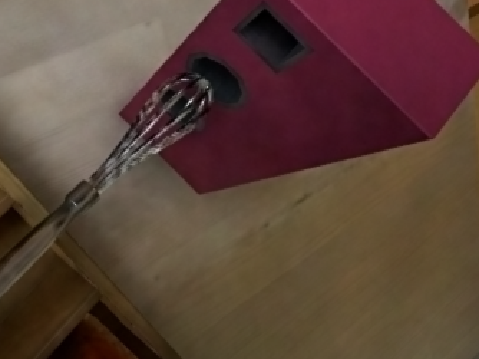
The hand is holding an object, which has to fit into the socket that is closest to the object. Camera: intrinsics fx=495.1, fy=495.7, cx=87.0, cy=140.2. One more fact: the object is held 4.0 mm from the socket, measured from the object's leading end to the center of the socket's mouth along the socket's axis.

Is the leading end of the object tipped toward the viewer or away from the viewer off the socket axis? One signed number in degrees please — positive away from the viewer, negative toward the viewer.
-0.9
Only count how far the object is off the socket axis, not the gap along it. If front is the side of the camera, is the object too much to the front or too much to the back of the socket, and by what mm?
Too much to the front, 2 mm.
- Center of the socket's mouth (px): (215, 81)
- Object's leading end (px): (204, 81)
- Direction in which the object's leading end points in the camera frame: [0.71, -0.66, 0.24]
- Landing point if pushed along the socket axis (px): (211, 73)
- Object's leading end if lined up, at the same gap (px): (208, 88)
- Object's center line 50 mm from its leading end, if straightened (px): (106, 181)
